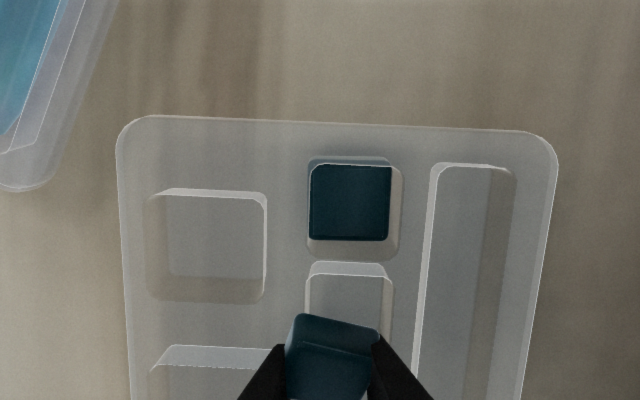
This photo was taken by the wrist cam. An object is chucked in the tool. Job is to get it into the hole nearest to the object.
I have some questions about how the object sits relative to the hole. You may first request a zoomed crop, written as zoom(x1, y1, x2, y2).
zoom(210, 170, 440, 400)
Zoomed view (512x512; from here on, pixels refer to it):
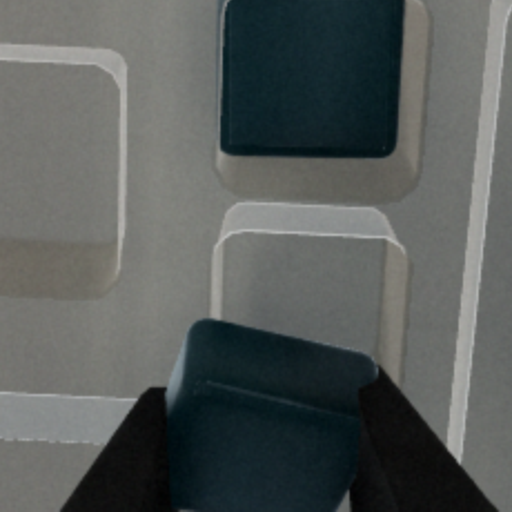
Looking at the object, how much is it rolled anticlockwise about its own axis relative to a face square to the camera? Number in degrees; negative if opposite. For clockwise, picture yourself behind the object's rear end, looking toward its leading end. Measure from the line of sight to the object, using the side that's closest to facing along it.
-15.2
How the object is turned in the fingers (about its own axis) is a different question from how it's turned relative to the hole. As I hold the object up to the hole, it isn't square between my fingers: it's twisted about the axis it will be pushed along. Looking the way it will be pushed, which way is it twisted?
Clockwise
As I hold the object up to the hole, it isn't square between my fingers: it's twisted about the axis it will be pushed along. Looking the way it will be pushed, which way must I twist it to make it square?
Counterclockwise
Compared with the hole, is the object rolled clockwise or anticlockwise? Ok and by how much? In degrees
13.4 degrees clockwise
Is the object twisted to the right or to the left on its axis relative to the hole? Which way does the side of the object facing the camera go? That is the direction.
right
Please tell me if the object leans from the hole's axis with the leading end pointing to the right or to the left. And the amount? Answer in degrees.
1.5 degrees right
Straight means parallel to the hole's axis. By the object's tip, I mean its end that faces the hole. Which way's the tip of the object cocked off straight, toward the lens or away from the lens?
Toward
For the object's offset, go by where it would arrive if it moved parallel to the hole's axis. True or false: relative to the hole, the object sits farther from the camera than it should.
True
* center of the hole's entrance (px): (306, 331)
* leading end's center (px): (261, 390)
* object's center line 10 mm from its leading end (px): (259, 470)
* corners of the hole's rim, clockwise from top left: (212, 230), (413, 240), (396, 426), (204, 417)
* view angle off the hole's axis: 28.2 degrees
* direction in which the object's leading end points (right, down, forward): [0.03, -0.53, 0.85]
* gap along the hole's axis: 6.3 mm
